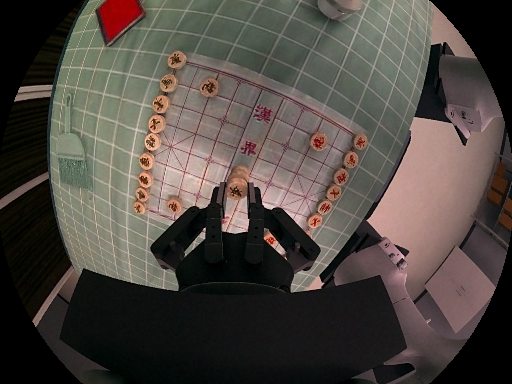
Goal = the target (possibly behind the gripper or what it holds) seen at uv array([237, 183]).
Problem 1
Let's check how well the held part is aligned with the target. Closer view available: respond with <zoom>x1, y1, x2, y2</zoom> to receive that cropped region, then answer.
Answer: <zoom>170, 140, 270, 240</zoom>
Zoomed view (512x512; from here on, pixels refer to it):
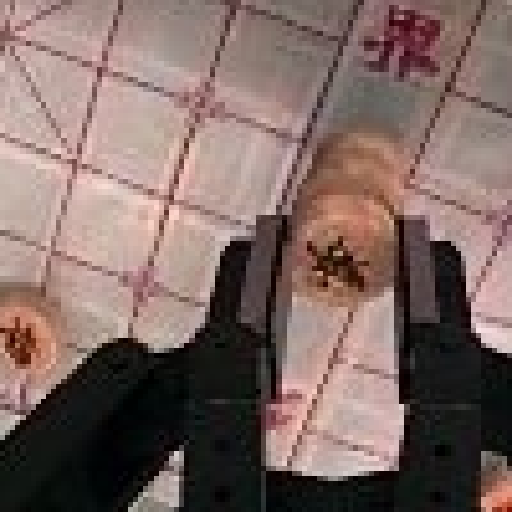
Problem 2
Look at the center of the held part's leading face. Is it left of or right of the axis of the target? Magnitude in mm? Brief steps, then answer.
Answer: Leading end at [342, 238], target at [344, 221]
Gap along the axis ≈ 6.2 mm
Pushed straight on, it lands at [345, 228]
Its miss has a component of 2.2 px right
Scale that way ≈ 4.35 px/mm
Offset = 2.2 / 4.35 = 0.5 mm
So: 0.5 mm right
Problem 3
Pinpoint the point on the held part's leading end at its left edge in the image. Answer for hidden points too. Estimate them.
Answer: [287, 229]
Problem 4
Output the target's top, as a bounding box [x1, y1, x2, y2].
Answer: [290, 169, 398, 270]
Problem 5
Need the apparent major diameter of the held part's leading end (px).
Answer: 111
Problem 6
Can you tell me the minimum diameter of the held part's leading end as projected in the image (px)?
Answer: 91
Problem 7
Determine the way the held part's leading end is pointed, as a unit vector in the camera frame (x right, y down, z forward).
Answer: [-0.06, -0.60, 0.80]
